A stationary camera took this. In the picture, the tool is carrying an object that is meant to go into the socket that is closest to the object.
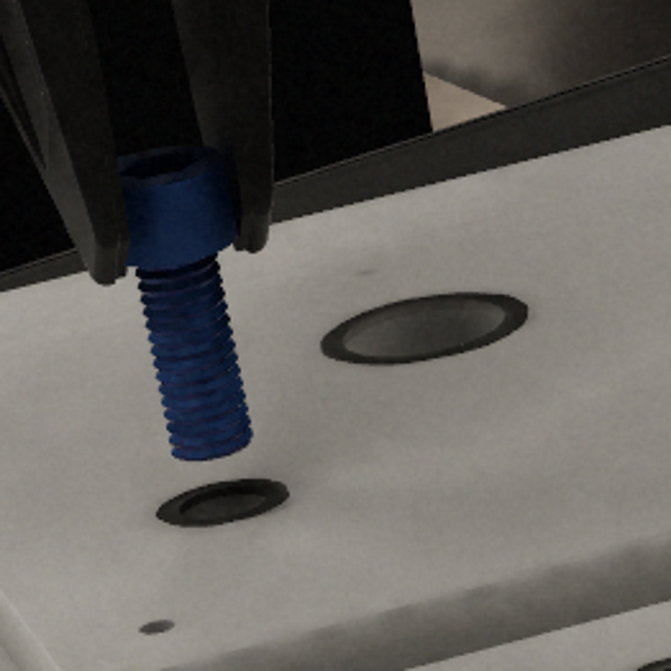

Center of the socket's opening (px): (223, 502)
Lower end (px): (212, 447)
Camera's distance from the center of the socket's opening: 54.1 cm
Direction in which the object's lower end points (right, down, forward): [0.17, 0.90, 0.40]
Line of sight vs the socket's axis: 71 degrees
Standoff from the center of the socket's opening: 6 mm
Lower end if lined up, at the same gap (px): (211, 442)
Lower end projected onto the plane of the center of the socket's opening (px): (224, 508)

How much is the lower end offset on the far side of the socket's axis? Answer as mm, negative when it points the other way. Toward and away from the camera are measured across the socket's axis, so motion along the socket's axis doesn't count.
-2

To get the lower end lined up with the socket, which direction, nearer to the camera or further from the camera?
Further

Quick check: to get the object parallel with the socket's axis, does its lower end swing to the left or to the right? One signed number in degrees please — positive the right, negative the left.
1
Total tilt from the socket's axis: 1 degree
